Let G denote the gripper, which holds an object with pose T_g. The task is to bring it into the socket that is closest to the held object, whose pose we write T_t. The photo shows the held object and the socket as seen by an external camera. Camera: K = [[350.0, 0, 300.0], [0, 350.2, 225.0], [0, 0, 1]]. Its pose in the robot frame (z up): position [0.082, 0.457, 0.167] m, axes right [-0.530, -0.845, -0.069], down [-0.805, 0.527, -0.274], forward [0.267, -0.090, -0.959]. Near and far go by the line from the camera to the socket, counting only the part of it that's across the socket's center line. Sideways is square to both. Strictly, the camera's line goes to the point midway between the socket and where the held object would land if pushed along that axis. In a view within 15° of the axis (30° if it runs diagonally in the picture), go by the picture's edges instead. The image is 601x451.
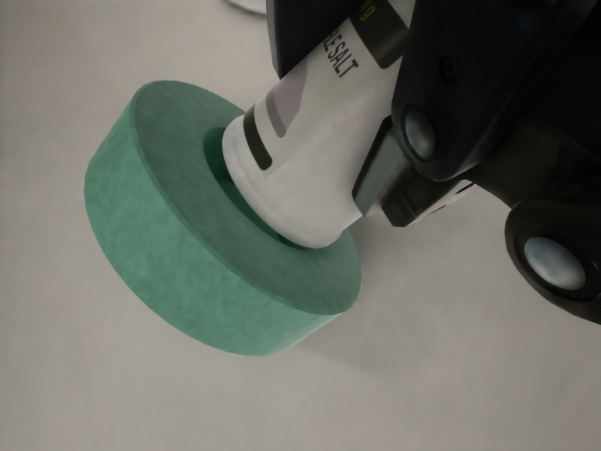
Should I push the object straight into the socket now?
No. Swing the object's back end 4° up in the image and 5° farther from the camera, pivoting on its leading end. Shift the object 2.1 mm up in the image and 2.4 mm closer to the camera. Then guide it straight in.

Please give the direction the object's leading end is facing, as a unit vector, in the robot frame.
[0.10, 0.83, -0.55]

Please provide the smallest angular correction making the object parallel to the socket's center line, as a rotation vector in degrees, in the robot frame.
[3, 3, 5]

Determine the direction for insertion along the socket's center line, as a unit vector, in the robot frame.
[0.00, 0.86, -0.50]
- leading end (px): (282, 184)
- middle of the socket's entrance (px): (270, 186)
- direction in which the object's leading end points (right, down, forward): [-0.72, 0.51, 0.48]
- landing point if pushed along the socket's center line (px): (277, 189)
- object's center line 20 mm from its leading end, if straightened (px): (332, 136)
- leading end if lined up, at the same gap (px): (275, 181)
